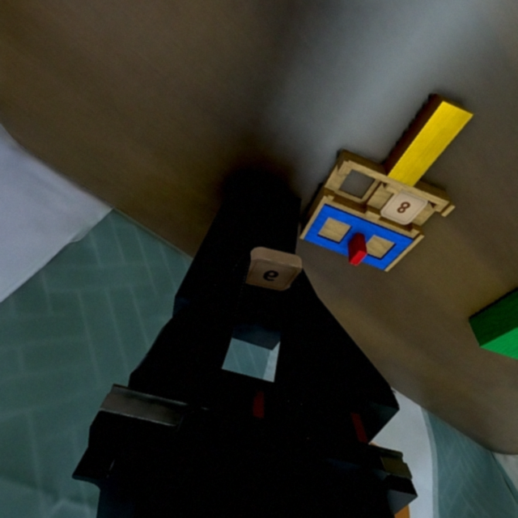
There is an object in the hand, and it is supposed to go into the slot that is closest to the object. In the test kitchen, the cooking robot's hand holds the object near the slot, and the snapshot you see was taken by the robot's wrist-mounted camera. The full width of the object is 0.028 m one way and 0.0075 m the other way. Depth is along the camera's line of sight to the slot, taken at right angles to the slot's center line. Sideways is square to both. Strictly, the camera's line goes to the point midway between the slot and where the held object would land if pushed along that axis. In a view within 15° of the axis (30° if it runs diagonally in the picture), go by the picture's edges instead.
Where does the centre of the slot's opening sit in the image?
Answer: (258, 284)

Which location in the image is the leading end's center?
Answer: (263, 282)

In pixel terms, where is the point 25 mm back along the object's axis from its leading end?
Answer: (277, 259)

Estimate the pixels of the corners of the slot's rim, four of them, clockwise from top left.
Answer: (237, 271), (281, 287), (280, 297), (234, 282)

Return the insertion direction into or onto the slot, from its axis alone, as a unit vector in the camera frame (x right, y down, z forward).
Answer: [-0.29, 0.65, 0.70]

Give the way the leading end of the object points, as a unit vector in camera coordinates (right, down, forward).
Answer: [-0.28, 0.54, 0.79]

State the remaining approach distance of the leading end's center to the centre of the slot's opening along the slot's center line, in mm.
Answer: 1.7 mm

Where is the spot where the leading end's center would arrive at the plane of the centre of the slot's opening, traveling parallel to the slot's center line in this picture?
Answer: (262, 283)

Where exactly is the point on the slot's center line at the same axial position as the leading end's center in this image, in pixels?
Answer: (259, 282)

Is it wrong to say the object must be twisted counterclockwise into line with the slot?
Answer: Yes

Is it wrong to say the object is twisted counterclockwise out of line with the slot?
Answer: No

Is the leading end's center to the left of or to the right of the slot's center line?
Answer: right

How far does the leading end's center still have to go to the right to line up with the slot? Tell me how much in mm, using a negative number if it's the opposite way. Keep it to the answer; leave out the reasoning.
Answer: -1.9

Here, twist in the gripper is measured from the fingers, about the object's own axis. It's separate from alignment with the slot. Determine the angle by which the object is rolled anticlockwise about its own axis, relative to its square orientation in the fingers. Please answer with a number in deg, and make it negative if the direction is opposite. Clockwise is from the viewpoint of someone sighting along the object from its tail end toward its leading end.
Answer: 5.9

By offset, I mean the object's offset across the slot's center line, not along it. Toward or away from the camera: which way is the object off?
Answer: Away from the camera

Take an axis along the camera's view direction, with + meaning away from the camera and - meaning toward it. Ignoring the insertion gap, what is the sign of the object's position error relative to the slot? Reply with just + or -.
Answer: +

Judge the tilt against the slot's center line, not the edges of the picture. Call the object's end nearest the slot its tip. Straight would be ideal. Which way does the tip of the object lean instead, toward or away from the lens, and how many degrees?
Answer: Away from the lens, 7.7°

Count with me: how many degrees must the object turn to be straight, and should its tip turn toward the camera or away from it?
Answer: 7.7 degrees, toward the camera.
